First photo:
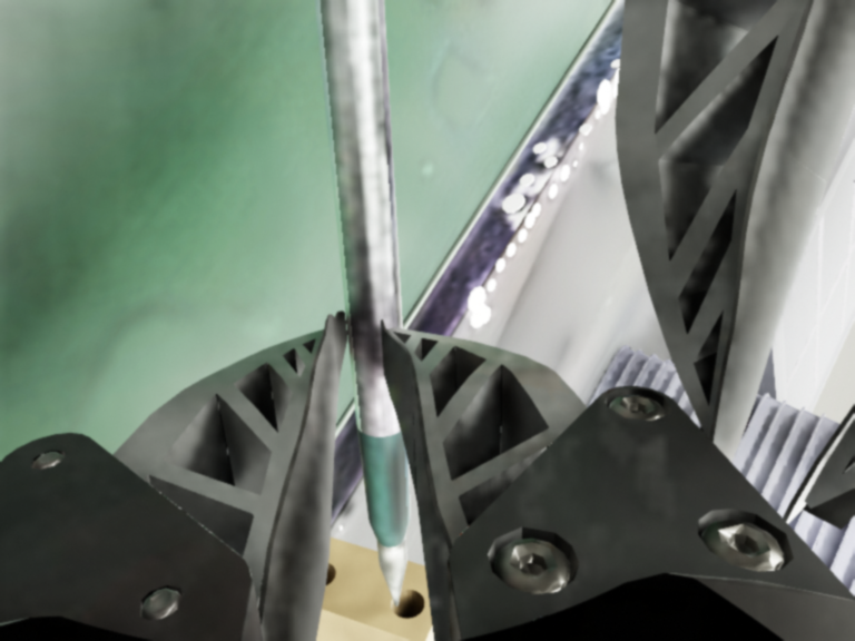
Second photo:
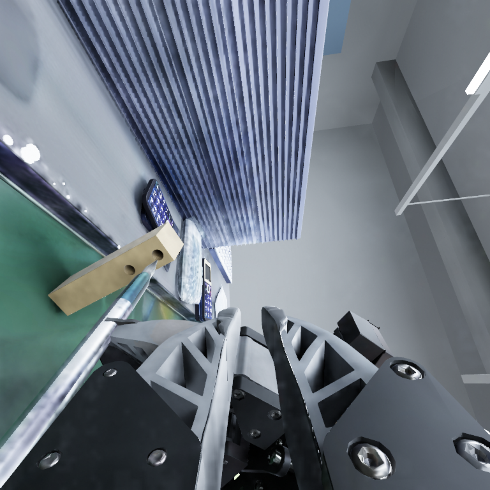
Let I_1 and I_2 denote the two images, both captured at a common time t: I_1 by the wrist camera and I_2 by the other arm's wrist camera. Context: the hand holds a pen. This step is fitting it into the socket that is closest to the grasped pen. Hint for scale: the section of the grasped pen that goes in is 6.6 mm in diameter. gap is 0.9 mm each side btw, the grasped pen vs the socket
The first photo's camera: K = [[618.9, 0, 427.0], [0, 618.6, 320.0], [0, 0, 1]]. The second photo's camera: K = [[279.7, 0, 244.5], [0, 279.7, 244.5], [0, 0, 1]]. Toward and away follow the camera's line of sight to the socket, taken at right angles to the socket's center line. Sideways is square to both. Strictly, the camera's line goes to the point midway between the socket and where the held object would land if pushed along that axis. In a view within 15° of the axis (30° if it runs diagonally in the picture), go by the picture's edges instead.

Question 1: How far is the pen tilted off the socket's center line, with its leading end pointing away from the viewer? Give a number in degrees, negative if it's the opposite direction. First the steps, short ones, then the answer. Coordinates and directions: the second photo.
Leading end at (156, 260)
50 mm back along its center line: (126, 301)
If it were straight, that would be at (127, 301)
The difference has a component of 1.1 px away from the viewer
At about 1.49 px/mm, that's 1.1 / 1.49 = 0.7 mm
Its tail end leans asin(0.7 / 50) = 1° that way, so its leading end points toward the viewer
Answer: -1

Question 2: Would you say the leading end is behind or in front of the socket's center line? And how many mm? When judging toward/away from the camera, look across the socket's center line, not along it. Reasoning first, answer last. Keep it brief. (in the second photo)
The second photo: leading end at (156, 260), socket at (157, 255)
The first photo: leading end at (396, 604), socket at (407, 603)
Let g be the gap along the axis, d the offset away from the second photo's camera, and s the offset to the right in the second photo
s ≈ 1.9 mm
In the second photo it looks 3.4 mm out along the axis: 0.52 g + 0.86 d - 0.01 s = 3.4
In the first photo it looks 0.0 mm out along the axis: 0.63 g + 0.04 d - 0.77 s = 0.0
Solving: g = 2.2 mm, d = 2.7 mm
Answer: 2.7 mm behind

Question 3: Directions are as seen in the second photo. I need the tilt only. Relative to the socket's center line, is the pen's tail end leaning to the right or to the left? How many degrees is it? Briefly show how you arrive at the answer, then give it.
Leading end at (156, 260)
50 mm back along its center line: (126, 301)
If it were straight, that would be at (127, 301)
The difference has a component of 1.2 px to the left
At about 1.9 px/mm, that's 1.2 / 1.9 = 0.6 mm
Its tail end leans asin(0.6 / 50) = 1° that way, so its leading end points to the right
Answer: 1° left
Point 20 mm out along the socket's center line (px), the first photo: (405, 544)
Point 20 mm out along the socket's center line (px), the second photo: (147, 268)
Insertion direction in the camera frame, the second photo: [0.03, -0.39, 0.92]
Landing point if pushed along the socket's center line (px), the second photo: (157, 259)
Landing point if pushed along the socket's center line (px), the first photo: (396, 610)

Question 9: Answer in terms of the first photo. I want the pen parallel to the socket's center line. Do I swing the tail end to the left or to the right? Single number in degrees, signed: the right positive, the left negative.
+1

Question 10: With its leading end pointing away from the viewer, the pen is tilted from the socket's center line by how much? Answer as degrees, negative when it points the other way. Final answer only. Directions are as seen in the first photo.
-1
